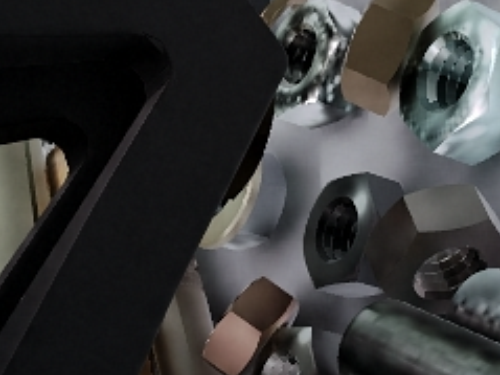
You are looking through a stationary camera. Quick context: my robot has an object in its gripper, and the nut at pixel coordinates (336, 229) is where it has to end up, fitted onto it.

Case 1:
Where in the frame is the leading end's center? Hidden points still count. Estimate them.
(241, 126)
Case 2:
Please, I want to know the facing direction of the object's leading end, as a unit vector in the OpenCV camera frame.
[0.81, 0.22, 0.54]
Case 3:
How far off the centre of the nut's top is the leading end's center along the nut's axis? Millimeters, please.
15.9 mm
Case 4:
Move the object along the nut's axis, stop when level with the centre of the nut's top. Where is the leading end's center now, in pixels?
(358, 164)
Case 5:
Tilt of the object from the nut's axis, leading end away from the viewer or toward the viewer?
Toward
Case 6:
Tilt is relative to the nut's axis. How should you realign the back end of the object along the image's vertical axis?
Tilt it up
